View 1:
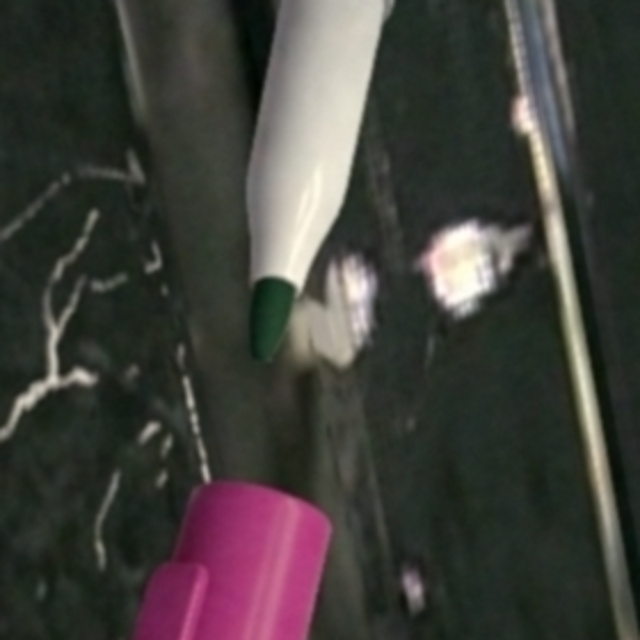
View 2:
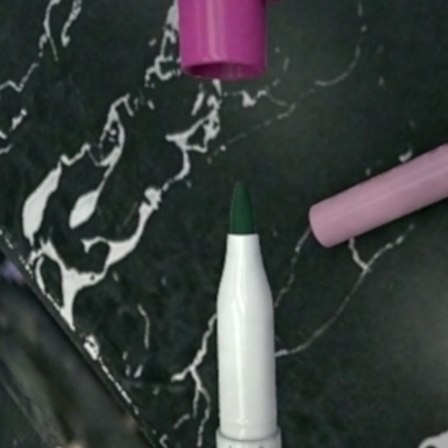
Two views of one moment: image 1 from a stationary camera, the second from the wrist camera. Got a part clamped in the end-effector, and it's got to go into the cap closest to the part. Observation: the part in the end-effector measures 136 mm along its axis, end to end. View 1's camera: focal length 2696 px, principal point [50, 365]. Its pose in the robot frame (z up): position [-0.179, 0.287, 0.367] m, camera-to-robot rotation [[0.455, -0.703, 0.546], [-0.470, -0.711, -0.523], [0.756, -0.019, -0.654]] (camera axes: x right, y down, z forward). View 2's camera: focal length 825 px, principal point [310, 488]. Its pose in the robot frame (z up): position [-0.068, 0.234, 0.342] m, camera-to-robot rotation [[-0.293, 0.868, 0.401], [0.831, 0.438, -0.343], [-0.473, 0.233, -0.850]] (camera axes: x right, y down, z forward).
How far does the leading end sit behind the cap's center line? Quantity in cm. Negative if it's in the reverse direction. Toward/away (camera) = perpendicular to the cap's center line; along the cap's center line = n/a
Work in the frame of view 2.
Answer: +0.40
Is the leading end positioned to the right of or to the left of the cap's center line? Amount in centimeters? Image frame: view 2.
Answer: Right, 0.18 cm
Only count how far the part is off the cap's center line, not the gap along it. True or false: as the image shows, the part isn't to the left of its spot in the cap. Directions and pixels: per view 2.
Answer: True
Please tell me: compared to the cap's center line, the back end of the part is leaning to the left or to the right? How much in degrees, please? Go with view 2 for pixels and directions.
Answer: 0°
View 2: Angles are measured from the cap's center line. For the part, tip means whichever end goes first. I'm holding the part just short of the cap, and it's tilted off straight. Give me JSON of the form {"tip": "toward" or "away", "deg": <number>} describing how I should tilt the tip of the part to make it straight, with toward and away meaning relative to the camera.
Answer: {"tip": "away", "deg": 9}
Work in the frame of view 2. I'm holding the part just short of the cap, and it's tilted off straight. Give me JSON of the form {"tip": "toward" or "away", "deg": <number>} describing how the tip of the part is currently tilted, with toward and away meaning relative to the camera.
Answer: {"tip": "toward", "deg": 9}
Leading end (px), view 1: [260, 361]
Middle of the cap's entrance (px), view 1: [261, 510]
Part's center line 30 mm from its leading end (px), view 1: [322, 56]
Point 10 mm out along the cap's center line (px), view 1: [291, 389]
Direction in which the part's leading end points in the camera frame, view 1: [-0.21, 0.85, -0.48]
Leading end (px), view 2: [241, 181]
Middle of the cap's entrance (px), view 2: [224, 71]
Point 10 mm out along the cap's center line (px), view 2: [227, 155]
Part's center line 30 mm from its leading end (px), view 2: [247, 392]
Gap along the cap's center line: 1.29 cm
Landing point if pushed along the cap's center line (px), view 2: [238, 77]
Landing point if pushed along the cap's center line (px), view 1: [220, 513]
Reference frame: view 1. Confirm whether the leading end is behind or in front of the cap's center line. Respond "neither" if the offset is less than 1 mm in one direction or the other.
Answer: Behind
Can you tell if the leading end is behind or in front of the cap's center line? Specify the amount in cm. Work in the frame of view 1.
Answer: Behind, 0.33 cm
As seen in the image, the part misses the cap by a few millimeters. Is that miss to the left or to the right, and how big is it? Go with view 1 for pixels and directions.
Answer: To the left, 2.9 mm
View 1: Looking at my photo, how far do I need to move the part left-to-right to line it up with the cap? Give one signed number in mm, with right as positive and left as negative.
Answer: +2.9 mm
